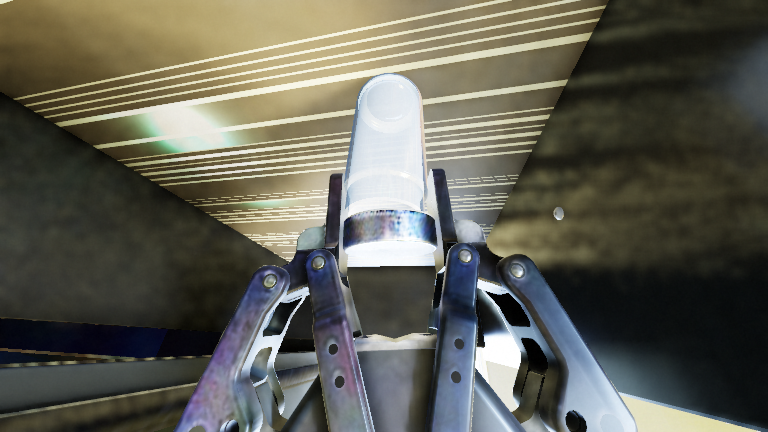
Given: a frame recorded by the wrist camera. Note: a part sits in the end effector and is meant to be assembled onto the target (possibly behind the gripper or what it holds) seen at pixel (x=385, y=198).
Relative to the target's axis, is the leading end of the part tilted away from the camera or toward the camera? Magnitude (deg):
toward, 10 deg
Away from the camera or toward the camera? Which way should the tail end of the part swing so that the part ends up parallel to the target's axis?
toward
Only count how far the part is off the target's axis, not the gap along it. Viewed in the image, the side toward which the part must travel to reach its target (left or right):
Left
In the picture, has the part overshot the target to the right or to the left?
It has overshot to the right.
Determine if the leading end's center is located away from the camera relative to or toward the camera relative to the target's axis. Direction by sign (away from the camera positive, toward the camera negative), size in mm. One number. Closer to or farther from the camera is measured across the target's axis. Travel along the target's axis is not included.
3
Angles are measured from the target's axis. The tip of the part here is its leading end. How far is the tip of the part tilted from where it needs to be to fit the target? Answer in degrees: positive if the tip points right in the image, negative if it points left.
-4°
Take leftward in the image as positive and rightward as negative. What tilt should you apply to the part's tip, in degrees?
-4°
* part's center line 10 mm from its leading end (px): [389, 243]
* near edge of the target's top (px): [385, 171]
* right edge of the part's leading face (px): [434, 222]
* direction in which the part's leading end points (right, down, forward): [-0.03, -0.94, 0.33]
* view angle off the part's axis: 73 deg
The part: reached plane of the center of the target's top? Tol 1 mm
no
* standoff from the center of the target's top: 13 mm
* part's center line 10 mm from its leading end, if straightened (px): [388, 242]
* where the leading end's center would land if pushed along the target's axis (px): [389, 202]
